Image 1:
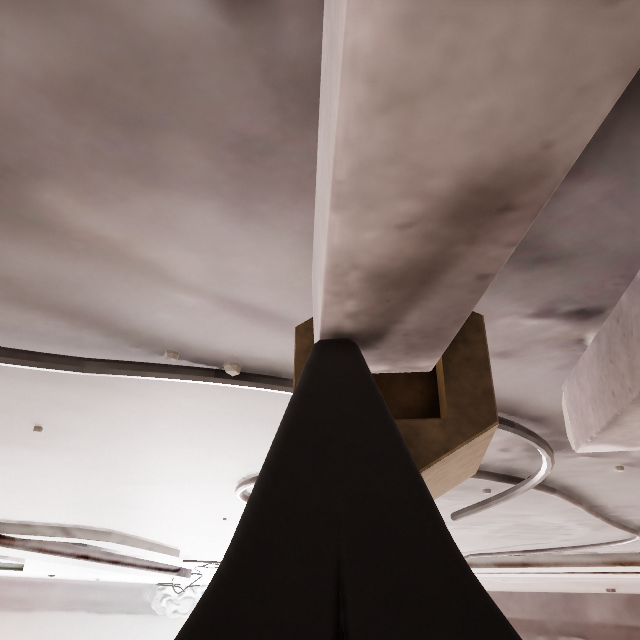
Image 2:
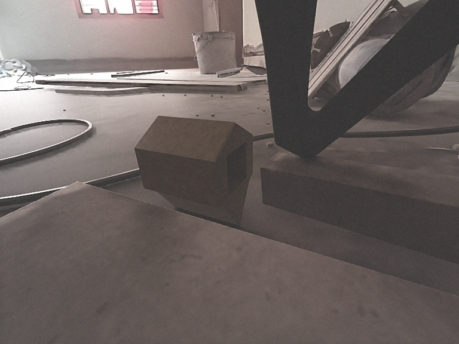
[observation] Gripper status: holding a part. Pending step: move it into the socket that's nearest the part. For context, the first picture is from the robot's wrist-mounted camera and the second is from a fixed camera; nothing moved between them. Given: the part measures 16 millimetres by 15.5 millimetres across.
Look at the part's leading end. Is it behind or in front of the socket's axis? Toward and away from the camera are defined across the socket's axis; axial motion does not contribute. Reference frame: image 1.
behind
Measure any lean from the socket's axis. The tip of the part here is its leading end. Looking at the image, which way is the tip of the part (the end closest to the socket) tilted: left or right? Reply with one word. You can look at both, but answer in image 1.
left
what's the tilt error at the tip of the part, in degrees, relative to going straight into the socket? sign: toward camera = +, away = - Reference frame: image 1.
-4°
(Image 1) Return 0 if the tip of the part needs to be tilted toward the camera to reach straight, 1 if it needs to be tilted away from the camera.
0
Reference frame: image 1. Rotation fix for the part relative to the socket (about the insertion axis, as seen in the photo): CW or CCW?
CW
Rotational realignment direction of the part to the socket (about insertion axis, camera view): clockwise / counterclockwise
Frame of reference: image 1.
clockwise
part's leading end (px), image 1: (369, 322)
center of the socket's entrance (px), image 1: (389, 370)
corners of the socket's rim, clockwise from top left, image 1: (337, 328), (438, 322), (447, 417), (338, 421)
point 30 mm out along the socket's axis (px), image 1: (379, 272)
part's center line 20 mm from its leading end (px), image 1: (390, 250)
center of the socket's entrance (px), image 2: (237, 167)
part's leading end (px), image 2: (271, 176)
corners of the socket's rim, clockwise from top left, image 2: (226, 156), (245, 141), (246, 177), (228, 195)
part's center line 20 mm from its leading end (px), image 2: (324, 188)
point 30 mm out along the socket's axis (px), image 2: (316, 182)
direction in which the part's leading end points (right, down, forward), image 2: [-0.78, -0.19, 0.60]
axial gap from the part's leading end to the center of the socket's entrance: 13.2 mm
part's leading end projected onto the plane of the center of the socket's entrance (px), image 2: (240, 170)
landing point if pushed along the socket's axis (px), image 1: (375, 358)
